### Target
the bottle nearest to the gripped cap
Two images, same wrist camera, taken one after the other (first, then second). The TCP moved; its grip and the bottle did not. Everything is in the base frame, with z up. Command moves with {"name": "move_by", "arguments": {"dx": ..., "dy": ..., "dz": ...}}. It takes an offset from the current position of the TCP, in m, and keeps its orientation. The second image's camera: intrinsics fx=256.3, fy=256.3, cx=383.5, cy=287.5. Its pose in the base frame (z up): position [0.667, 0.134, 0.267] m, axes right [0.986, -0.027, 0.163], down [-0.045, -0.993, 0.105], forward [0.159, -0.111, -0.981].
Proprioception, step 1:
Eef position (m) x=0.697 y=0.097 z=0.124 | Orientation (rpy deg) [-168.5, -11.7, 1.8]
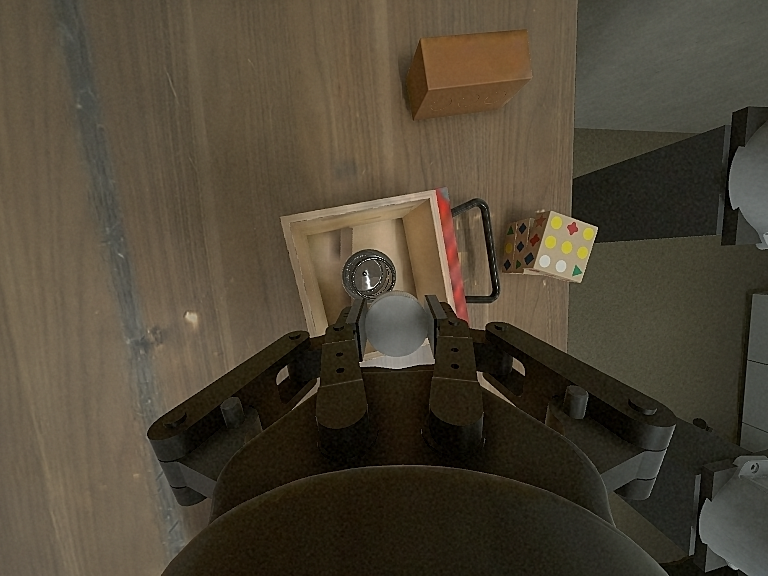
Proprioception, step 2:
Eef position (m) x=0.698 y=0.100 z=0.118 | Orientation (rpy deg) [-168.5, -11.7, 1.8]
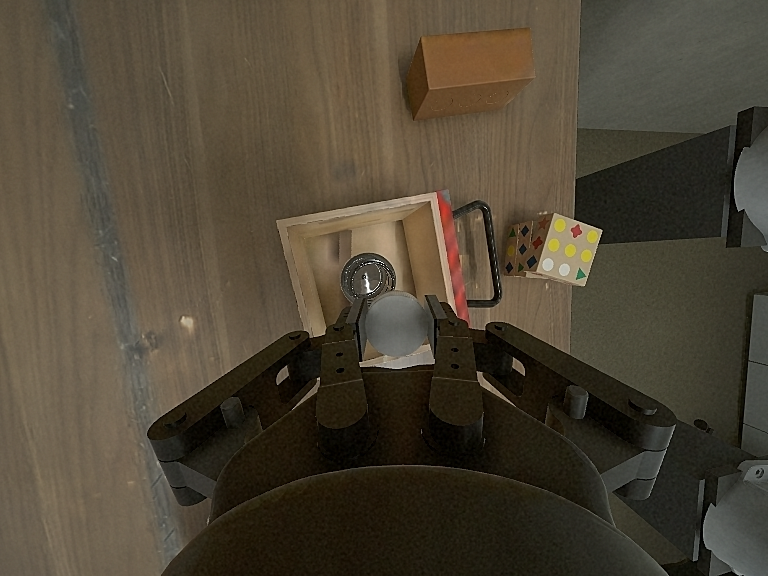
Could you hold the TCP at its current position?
{"name": "move_by", "arguments": {"dx": 0.000, "dy": 0.000, "dz": 0.000}}

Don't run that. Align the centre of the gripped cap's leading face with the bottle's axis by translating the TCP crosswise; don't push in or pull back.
{"name": "move_by", "arguments": {"dx": -0.011, "dy": 0.020, "dz": 0.000}}
